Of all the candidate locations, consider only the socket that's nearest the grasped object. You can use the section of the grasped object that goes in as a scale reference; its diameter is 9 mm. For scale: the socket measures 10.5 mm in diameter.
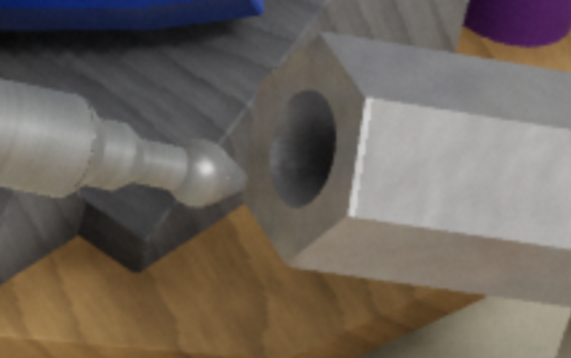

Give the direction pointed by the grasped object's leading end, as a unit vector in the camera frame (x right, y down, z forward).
[0.81, 0.17, 0.56]
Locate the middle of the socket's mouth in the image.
(302, 148)
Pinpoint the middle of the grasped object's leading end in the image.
(242, 182)
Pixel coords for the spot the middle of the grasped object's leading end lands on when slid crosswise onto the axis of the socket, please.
(243, 139)
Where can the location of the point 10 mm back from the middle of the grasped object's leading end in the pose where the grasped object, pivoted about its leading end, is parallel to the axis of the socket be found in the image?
(145, 167)
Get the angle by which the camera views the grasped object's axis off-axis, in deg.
60
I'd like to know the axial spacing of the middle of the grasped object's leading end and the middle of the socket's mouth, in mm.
6.2
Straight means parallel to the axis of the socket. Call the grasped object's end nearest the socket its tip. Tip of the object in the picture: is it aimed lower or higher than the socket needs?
lower
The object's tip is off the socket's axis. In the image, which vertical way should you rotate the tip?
Up
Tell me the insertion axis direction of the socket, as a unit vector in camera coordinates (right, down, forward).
[0.79, 0.12, 0.60]
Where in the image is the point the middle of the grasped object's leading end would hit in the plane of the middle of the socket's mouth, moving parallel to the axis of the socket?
(302, 191)
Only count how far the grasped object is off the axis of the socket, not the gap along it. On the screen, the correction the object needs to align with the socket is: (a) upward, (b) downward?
(a) upward
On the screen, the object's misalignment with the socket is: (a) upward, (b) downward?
(b) downward
